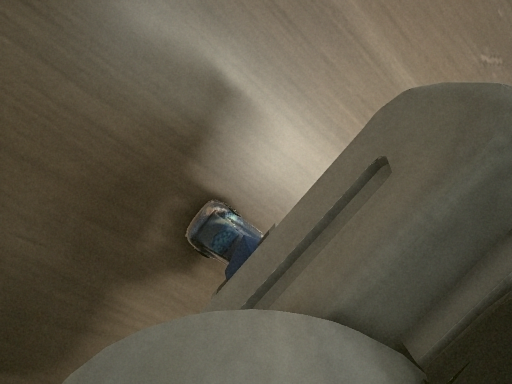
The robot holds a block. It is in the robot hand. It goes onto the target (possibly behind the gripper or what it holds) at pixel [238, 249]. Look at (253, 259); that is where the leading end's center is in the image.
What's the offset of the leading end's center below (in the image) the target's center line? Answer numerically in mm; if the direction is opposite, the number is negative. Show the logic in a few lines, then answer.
Leading end at (253, 259), target at (238, 249)
Gap along the axis ≈ 12.1 mm
Pushed straight on, it lands at (247, 251)
Its miss has a component of 2.7 px down in the image
Scale that way ≈ 1.55 px/mm
Offset = 2.7 / 1.55 = 1.7 mm
Answer: +1.7
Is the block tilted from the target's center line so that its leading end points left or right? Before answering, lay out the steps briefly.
Leading end at (253, 259)
10 mm back along its center line: (256, 269)
If it were straight, that would be at (259, 267)
The difference has a component of 2.1 px left
At about 1.79 px/mm, that's 2.1 / 1.79 = 1.2 mm
Its tail end leans asin(1.2 / 10) = 7° that way, so its leading end points right
Answer: right
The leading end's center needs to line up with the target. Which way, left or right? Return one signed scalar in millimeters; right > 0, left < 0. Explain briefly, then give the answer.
Leading end at (253, 259), target at (238, 249)
Gap along the axis ≈ 12.1 mm
Pushed straight on, it lands at (247, 251)
Its miss has a component of 8.5 px right
Scale that way ≈ 1.63 px/mm
Offset = 8.5 / 1.63 = 5.2 mm
Answer: -5.2
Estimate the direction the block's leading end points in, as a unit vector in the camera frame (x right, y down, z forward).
[-0.19, -0.33, 0.92]
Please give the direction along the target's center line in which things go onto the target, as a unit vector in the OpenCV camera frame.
[-0.31, -0.24, 0.92]
